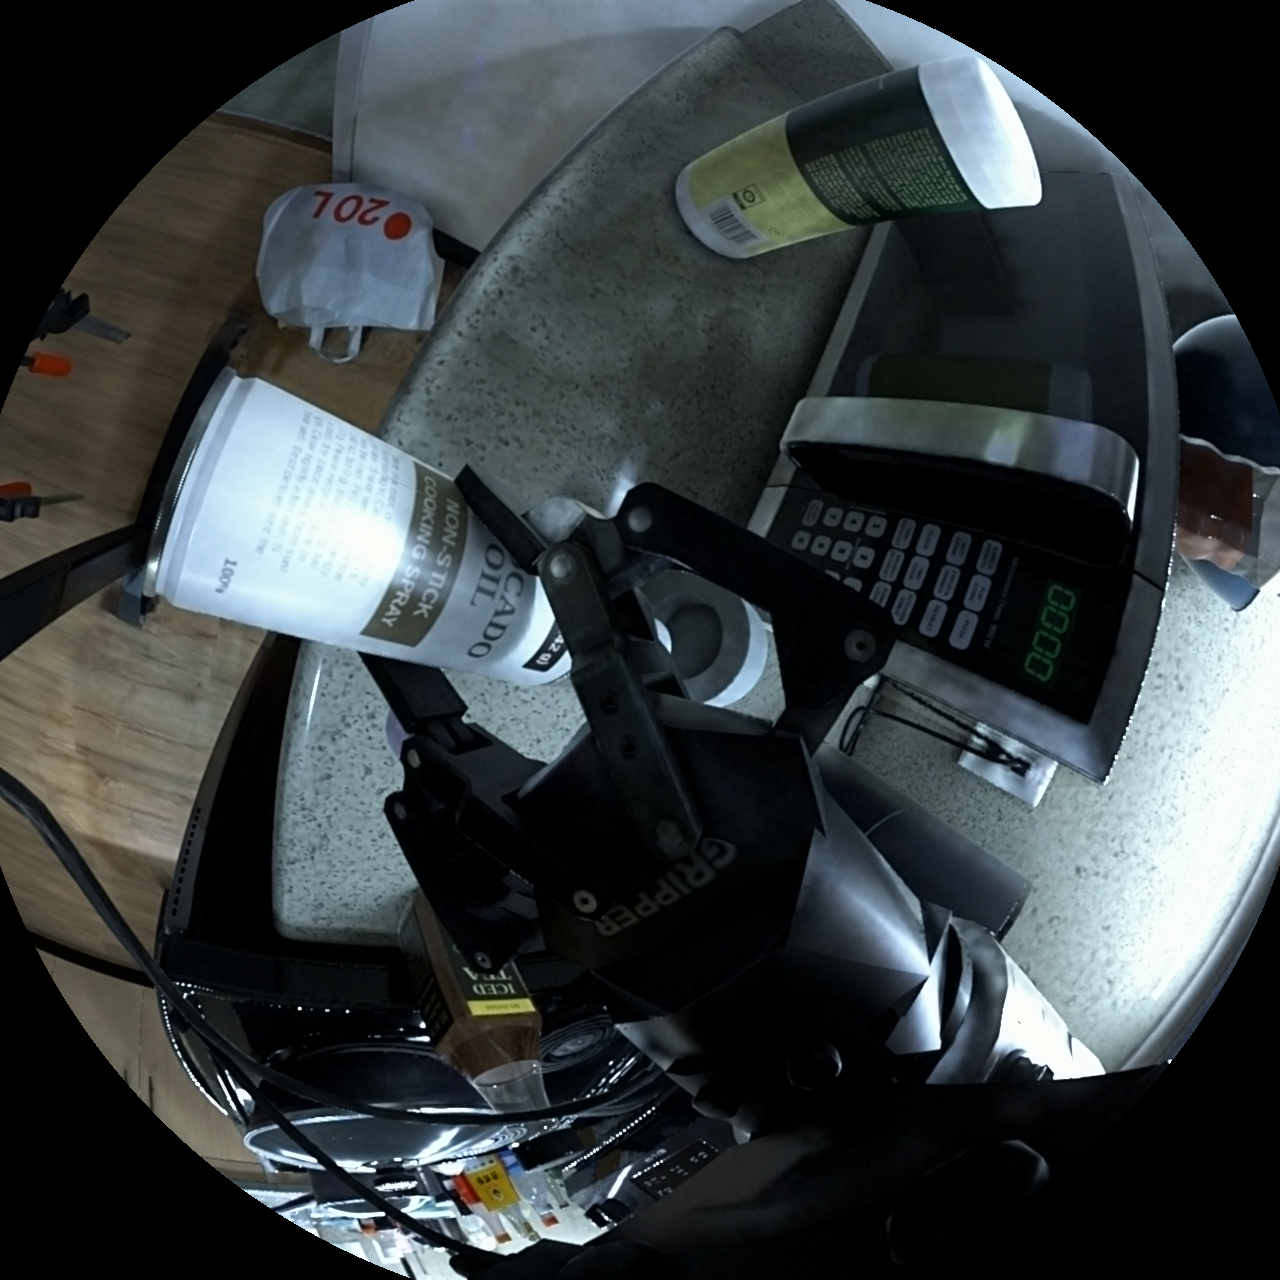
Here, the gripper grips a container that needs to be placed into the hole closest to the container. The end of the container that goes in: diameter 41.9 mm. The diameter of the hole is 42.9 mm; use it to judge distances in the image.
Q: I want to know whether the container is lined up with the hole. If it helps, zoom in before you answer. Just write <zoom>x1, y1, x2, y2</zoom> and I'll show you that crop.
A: <zoom>360, 440, 860, 940</zoom>
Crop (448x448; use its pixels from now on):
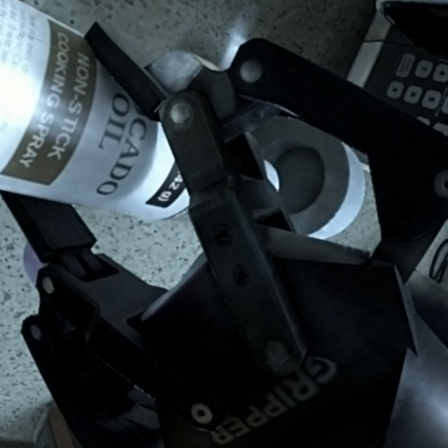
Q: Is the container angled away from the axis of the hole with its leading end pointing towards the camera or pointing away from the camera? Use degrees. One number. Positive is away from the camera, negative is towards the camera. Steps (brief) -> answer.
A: If it were straight, the container would be seen about 26° from end-on
It's seen about 32° from end-on
Its tail end leans 32 - 26 = 6° away from the camera, so its leading end points towards the camera
So: -6
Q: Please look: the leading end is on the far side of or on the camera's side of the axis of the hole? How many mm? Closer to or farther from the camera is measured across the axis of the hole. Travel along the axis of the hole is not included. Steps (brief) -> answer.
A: Leading end at [254, 187], hole at [286, 175]
Gap along the axis ≈ 8.9 mm
Pushed straight in, it lands at [260, 189]
Its miss has a component of 19.9 px away from the camera
Scale that way ≈ 1.67 px/mm
Offset = 19.9 / 1.67 = 11.9 mm
So: Far side, 11.9 mm
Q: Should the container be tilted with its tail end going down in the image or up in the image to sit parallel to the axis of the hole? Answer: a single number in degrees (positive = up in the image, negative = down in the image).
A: -1
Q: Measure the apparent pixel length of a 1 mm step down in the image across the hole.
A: 1.8
